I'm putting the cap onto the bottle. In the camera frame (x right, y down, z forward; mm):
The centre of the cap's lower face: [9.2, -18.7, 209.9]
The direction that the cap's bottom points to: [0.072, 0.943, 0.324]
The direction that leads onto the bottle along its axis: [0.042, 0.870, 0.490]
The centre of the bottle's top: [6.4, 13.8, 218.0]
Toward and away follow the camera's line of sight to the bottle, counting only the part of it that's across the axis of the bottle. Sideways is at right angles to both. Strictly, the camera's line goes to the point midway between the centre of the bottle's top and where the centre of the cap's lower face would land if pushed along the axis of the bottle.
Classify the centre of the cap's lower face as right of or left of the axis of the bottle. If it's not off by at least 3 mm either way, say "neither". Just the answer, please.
right
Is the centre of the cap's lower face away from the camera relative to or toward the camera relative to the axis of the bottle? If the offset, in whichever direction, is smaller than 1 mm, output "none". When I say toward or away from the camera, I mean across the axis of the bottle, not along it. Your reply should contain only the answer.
away
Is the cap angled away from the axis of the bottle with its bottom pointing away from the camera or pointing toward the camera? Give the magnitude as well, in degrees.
10.4° toward
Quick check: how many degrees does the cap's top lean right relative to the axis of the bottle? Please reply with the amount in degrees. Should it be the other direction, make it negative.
-2.0
